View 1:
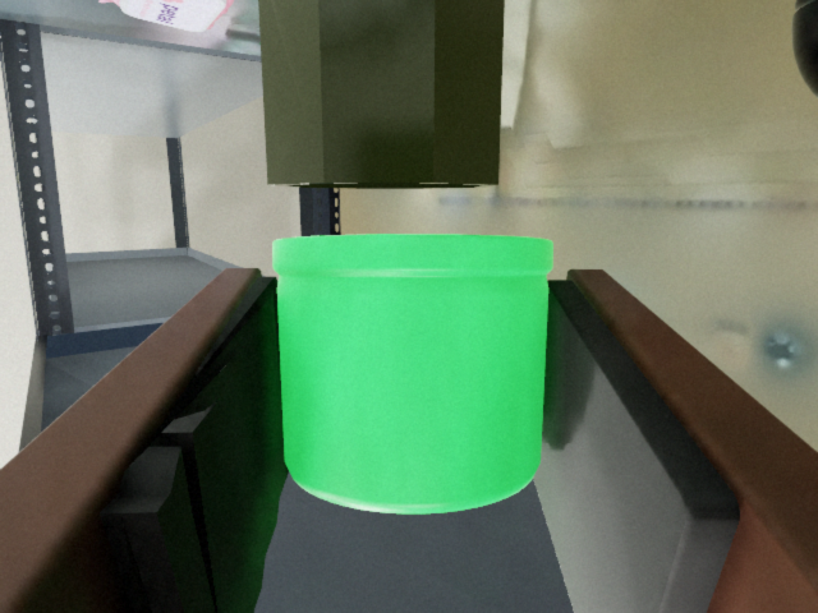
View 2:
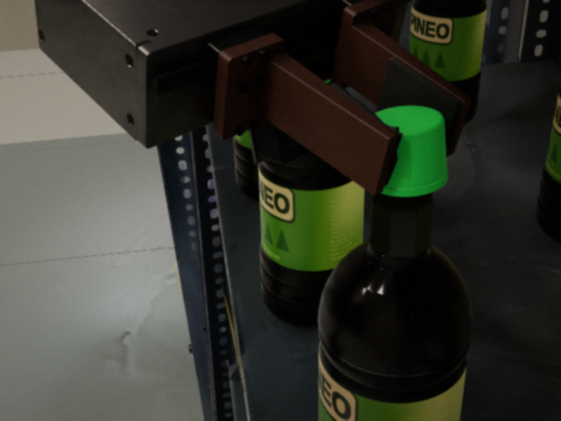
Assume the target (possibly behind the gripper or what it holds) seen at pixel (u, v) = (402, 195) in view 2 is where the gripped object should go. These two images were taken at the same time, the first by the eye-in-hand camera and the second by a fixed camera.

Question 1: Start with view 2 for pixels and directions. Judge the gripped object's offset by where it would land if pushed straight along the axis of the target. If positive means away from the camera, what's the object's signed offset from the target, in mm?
+2.3 mm
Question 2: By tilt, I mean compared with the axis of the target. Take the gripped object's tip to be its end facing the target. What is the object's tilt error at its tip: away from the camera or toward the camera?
The tip is off by 4.5° toward the camera.
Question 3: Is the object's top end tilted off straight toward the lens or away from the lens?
Away from the lens, 4.5 degrees.
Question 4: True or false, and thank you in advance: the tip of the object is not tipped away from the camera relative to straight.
True
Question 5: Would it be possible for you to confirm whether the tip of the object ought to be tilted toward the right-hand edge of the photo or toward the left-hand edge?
It ought to be tilted toward the left-hand edge.
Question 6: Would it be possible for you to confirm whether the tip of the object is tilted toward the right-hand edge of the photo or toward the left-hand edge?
It is tilted toward the right-hand edge.
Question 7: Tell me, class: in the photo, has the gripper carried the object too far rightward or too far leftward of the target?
It has carried it too far rightward.
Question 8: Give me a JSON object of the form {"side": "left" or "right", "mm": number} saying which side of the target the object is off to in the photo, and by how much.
{"side": "right", "mm": 1.7}
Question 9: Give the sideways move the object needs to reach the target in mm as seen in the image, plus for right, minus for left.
-1.7 mm
